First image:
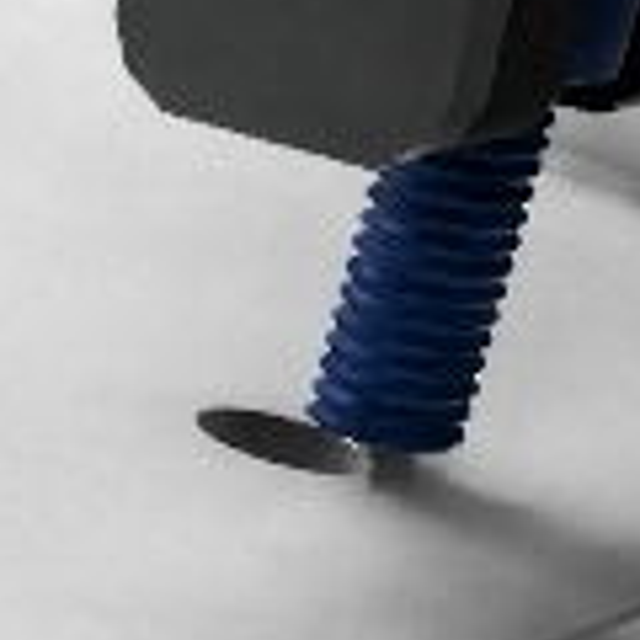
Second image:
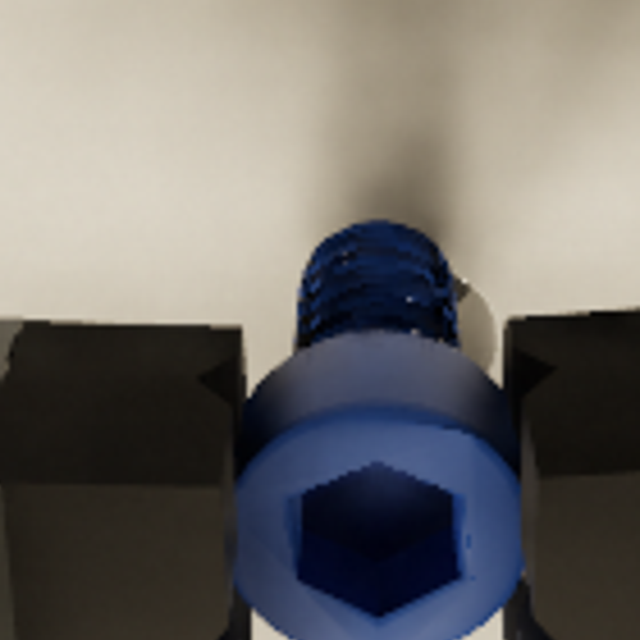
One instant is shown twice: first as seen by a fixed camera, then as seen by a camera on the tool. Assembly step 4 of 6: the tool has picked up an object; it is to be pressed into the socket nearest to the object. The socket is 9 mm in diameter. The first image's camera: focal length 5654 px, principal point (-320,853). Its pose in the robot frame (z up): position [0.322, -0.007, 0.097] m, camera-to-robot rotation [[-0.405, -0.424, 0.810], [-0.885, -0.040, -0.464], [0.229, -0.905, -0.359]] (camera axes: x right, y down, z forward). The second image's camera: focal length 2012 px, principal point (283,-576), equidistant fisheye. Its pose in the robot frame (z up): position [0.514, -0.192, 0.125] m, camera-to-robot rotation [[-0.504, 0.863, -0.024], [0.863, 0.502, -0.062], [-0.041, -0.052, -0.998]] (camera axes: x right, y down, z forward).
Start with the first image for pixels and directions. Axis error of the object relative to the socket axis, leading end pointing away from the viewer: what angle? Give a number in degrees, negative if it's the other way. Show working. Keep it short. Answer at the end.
If it were straight, the object would be seen about 75° from end-on
It's seen about 75° from end-on
Its back end leans 75 - 75 = 0°
Final answer: 0
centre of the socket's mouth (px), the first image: (284,439)
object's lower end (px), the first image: (382,429)
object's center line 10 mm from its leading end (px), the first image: (435,243)
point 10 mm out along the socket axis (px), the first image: (337,254)
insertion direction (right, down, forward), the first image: [-0.23, 0.90, 0.36]
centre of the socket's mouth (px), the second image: (413,342)
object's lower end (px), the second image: (376,286)
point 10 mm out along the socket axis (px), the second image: (417,417)
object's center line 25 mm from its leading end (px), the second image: (377,502)
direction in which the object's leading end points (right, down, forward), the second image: [0.04, 0.04, 1.00]
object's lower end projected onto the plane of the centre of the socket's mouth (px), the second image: (376,274)
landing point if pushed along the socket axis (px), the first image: (373,463)
